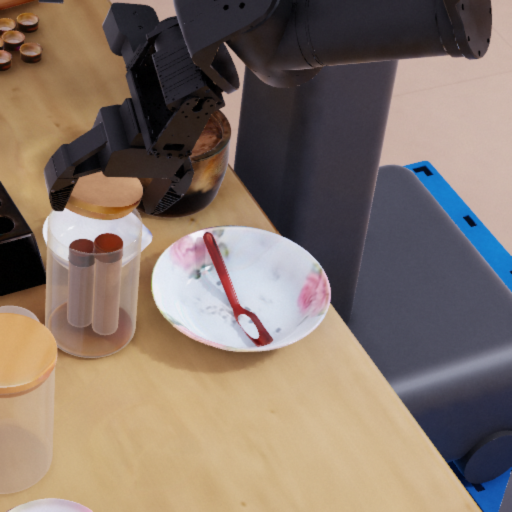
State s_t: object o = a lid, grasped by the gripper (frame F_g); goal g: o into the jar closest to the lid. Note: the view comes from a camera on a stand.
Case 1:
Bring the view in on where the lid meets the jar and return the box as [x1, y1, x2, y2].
[0, 90, 200, 290]
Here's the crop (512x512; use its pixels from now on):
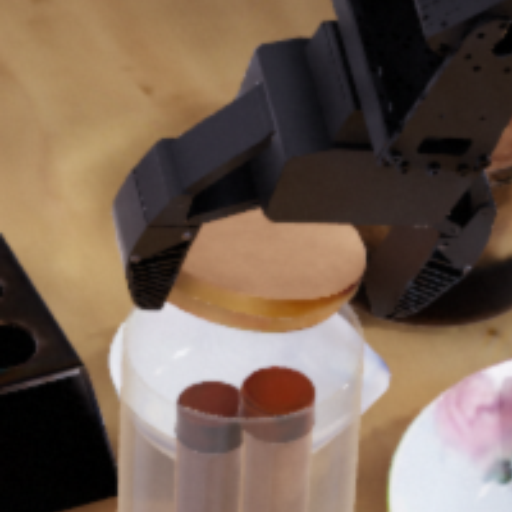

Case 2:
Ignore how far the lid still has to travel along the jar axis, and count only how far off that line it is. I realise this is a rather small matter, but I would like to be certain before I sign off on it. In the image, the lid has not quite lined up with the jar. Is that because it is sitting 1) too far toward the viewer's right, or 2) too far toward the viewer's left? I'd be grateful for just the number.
2

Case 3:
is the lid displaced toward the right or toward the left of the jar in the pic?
toward the left

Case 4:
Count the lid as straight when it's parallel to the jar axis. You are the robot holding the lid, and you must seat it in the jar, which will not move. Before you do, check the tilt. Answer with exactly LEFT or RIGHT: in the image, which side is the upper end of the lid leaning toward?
RIGHT

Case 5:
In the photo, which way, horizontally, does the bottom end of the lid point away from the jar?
Left

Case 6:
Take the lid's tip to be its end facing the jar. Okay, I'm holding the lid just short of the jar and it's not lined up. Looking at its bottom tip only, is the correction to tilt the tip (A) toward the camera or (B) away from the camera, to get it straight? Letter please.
B

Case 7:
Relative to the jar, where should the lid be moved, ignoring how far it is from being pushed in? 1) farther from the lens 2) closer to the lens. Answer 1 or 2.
2

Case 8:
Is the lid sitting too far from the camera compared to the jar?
Yes
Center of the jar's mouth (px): [243, 339]
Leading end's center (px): [232, 269]
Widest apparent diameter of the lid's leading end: 226 px
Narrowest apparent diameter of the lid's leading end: 112 px
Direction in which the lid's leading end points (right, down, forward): [-0.30, 0.81, 0.50]
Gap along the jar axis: 27.6 mm
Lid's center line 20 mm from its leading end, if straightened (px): [233, 231]
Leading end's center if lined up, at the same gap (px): [246, 288]
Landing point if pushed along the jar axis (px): [229, 321]
